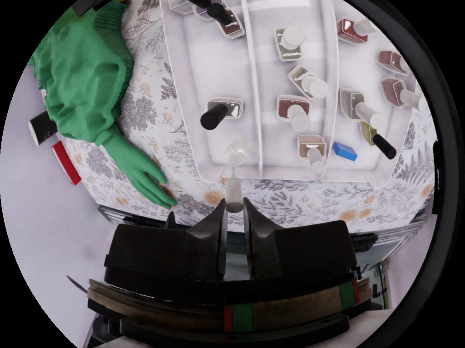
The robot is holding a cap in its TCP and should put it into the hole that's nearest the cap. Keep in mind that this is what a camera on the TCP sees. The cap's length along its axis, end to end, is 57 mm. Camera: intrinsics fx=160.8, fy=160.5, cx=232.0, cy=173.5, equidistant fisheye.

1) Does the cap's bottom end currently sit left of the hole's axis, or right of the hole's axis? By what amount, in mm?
right, 2 mm
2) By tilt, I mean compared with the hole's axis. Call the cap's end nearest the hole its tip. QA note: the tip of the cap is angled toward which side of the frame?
Left
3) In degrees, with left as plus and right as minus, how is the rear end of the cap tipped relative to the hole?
-13°
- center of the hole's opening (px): [232, 165]
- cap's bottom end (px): [233, 166]
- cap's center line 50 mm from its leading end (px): [234, 201]
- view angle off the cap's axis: 37°
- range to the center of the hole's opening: 17.7 cm
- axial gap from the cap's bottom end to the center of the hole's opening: 2 mm
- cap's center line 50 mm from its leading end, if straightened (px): [220, 199]
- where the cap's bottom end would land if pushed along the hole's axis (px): [233, 165]
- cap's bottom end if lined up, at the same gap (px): [231, 166]
